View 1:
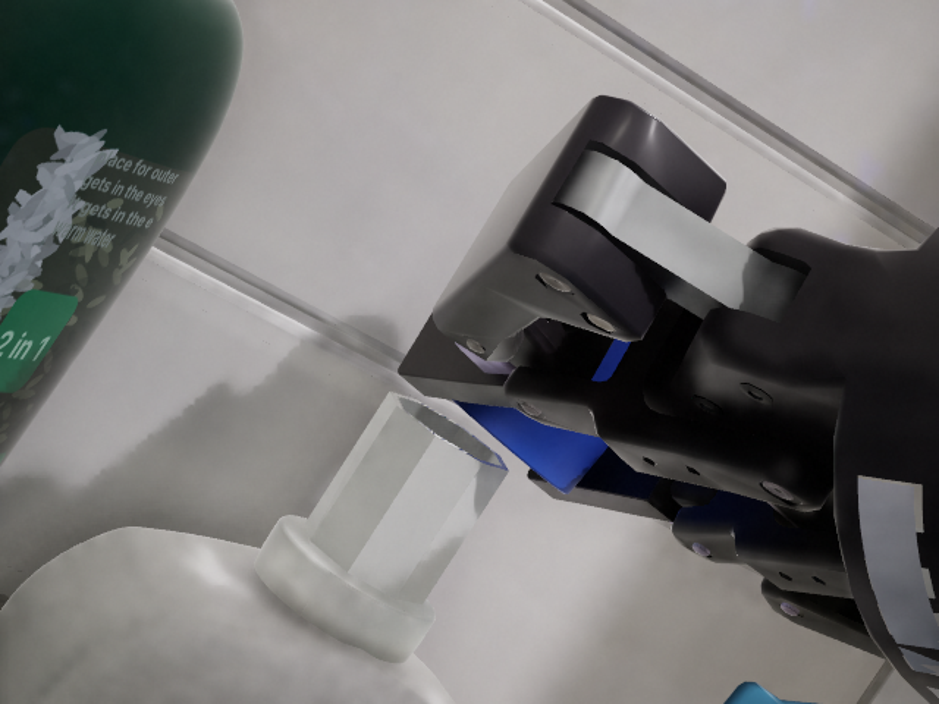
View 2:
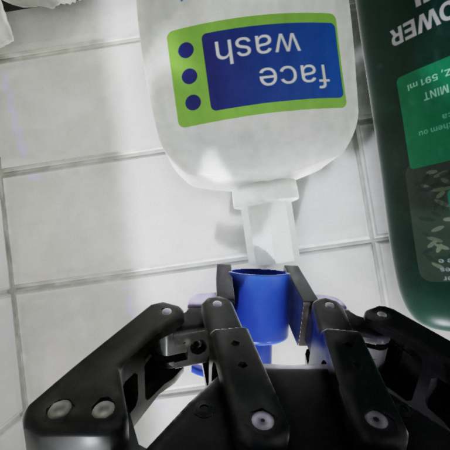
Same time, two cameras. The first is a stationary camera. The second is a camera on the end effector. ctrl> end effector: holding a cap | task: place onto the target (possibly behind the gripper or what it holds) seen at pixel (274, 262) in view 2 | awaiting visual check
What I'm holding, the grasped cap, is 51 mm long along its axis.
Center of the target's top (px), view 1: [449, 430]
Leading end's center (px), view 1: [501, 439]
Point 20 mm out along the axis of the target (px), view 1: [511, 334]
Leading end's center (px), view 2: [258, 271]
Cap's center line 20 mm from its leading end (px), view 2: [258, 313]
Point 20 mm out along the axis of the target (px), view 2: [280, 302]
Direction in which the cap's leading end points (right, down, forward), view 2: [0.02, -1.00, 0.03]
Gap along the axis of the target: 3 mm
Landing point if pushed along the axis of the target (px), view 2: [257, 264]
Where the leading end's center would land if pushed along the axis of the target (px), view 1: [491, 455]
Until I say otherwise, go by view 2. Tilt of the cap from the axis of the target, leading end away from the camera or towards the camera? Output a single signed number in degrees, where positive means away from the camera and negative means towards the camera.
0
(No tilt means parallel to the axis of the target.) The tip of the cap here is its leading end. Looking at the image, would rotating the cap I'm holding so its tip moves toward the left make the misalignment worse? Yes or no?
No
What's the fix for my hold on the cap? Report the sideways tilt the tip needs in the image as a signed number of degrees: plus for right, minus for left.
-10°
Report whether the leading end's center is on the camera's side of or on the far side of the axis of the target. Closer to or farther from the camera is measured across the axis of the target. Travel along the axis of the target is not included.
Camera's side
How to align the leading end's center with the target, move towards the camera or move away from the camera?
Away
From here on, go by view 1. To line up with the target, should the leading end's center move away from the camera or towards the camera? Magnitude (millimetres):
2 mm towards
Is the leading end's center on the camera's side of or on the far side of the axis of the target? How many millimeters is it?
2 mm to the far side
